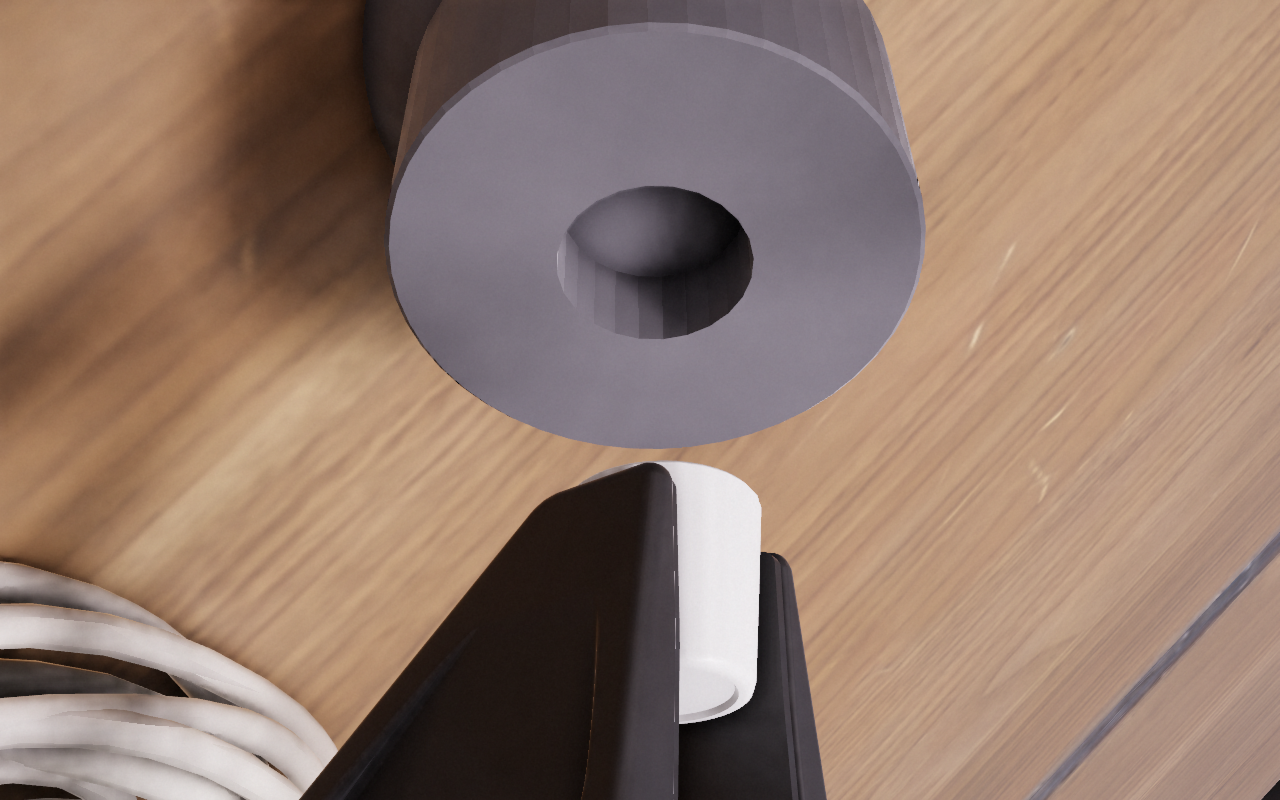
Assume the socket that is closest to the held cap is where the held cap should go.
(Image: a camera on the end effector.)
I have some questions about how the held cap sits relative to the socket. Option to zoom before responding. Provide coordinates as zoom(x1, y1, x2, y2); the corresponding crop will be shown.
zoom(410, 50, 1130, 770)
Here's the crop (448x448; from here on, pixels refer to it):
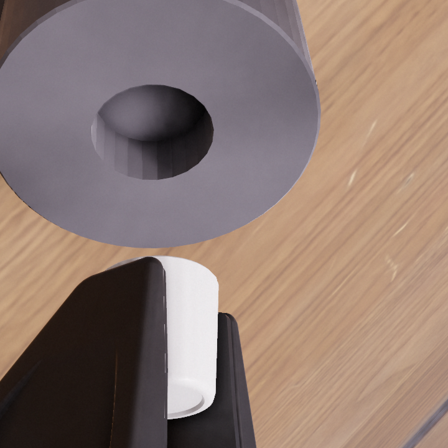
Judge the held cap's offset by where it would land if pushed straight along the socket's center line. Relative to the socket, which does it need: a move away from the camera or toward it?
toward
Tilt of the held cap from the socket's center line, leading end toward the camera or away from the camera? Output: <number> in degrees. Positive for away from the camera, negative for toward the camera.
-13.1
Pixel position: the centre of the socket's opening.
(152, 134)
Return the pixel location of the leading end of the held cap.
(156, 284)
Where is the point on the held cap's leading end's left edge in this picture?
(94, 285)
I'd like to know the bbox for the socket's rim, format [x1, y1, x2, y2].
[91, 84, 213, 179]
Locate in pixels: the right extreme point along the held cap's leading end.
(218, 283)
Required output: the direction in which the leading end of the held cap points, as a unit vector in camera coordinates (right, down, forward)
[-0.01, -0.84, 0.54]
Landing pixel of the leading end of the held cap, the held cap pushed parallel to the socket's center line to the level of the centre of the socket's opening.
(153, 142)
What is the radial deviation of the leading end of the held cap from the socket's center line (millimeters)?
2 mm
